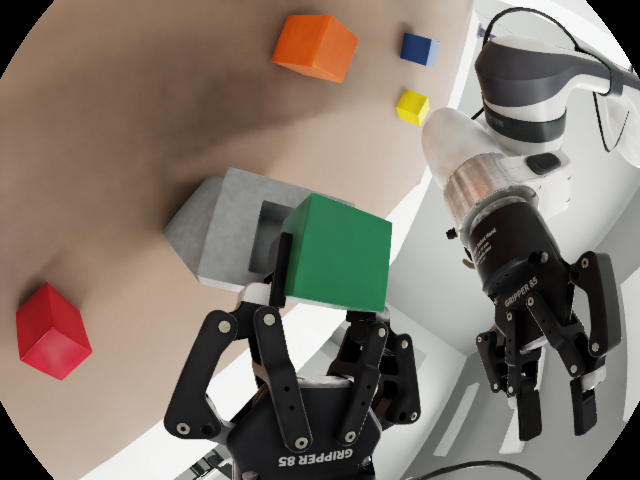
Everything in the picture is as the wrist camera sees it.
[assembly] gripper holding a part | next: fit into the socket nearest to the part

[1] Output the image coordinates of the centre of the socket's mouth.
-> x=292, y=242

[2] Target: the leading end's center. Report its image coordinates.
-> x=311, y=266

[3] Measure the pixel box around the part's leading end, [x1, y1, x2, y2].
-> [266, 220, 348, 309]

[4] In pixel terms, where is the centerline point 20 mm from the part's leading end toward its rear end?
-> x=324, y=262

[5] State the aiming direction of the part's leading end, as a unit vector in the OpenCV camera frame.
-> [-0.41, 0.21, 0.89]

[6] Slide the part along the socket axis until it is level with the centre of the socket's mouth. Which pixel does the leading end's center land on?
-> x=308, y=268

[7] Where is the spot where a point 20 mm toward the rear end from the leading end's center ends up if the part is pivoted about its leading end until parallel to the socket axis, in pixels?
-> x=323, y=258

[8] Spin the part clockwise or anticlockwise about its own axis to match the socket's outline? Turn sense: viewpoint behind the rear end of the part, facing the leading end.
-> anticlockwise

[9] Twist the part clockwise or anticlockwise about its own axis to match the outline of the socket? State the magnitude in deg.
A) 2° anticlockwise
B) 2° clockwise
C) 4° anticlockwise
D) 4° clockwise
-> A

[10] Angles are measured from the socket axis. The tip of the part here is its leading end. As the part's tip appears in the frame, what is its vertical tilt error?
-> Tip tilted up

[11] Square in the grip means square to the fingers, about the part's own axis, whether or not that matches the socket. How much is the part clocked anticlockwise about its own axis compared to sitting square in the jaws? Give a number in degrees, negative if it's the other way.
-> -1

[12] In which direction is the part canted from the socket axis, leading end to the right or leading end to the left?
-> left

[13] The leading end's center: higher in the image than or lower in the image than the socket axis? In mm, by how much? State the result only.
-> 16.5 mm lower

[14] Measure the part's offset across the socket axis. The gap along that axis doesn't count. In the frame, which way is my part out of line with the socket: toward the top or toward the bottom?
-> bottom
